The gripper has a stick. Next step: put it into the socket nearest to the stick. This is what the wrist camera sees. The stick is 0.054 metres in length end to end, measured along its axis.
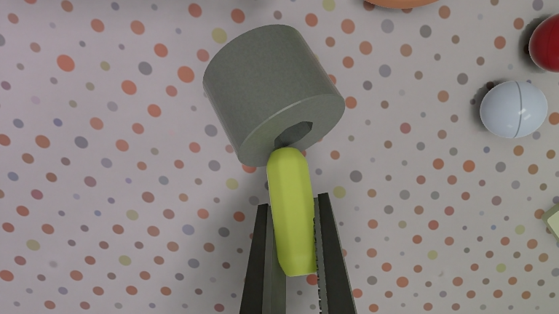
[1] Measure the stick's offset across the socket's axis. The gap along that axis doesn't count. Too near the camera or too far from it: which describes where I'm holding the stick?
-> Too far from it.

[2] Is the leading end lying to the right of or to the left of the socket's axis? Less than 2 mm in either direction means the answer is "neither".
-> left

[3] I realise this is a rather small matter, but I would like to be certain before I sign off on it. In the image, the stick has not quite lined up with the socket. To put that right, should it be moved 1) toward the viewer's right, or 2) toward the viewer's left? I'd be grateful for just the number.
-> 1

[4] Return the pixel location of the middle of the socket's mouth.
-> (293, 134)

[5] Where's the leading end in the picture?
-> (284, 151)

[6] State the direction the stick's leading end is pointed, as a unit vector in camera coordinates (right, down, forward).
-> [-0.13, -0.93, 0.34]

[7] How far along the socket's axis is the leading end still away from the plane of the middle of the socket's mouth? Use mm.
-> 2.9 mm

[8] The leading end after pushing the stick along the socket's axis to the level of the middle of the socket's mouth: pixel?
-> (281, 146)

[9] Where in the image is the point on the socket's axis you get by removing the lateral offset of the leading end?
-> (296, 140)
